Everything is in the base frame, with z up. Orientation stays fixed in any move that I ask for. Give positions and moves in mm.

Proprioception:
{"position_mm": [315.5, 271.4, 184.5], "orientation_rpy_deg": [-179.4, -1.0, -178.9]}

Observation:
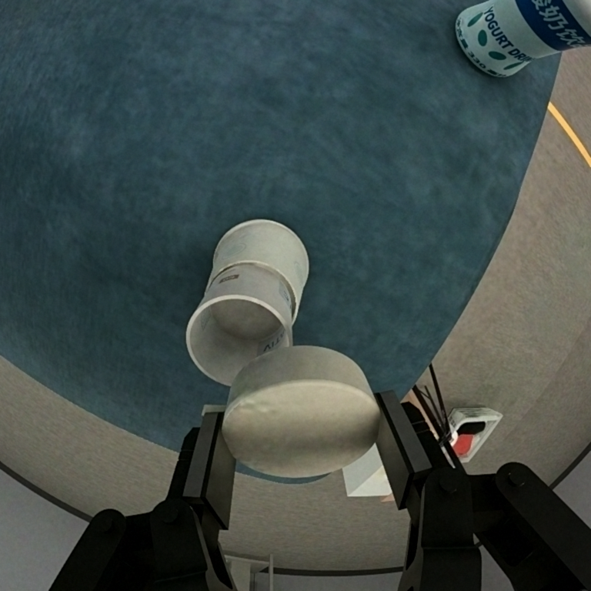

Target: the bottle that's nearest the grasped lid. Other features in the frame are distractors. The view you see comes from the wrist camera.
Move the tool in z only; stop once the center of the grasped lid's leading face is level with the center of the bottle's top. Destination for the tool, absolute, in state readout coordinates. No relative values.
[315.5, 271.4, 157.8]
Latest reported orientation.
[-179.4, -1.0, -178.9]
